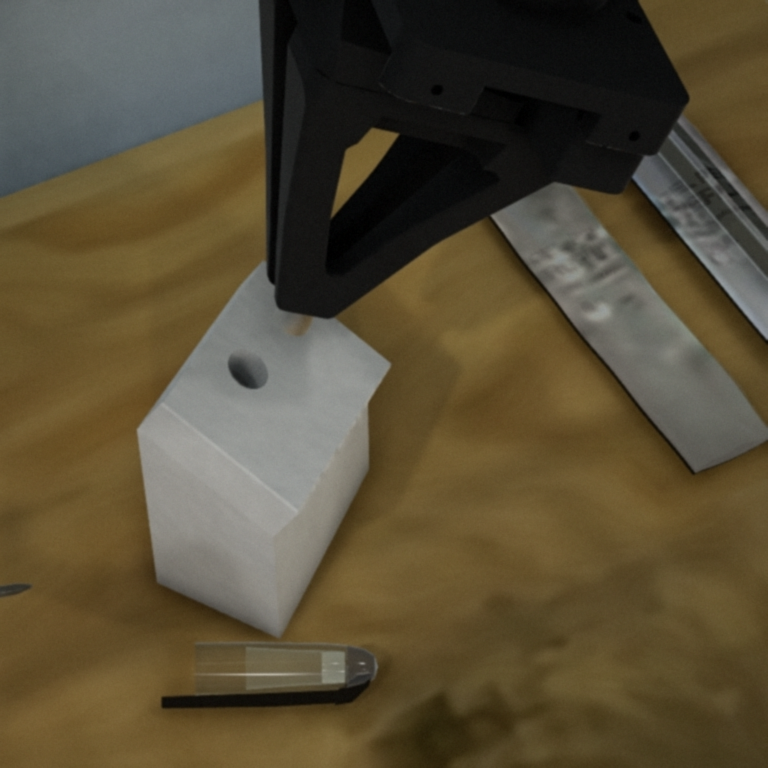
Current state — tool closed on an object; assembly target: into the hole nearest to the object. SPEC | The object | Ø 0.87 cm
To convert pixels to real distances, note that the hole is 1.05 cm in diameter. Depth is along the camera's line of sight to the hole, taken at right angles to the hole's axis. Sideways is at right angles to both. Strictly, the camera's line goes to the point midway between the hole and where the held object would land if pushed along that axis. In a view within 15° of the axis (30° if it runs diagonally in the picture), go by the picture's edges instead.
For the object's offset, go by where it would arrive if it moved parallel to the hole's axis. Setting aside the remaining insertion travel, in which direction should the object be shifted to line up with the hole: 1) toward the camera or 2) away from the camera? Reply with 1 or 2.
1

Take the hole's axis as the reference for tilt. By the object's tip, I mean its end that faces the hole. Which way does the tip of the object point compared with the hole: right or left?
Right

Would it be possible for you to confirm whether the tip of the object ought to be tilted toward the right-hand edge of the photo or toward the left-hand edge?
It ought to be tilted toward the left-hand edge.

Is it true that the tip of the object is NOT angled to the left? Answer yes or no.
yes

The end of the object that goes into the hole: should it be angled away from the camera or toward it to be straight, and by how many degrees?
Away from the camera, 9°

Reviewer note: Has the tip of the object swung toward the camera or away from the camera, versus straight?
The tip has swung 9° toward the camera.
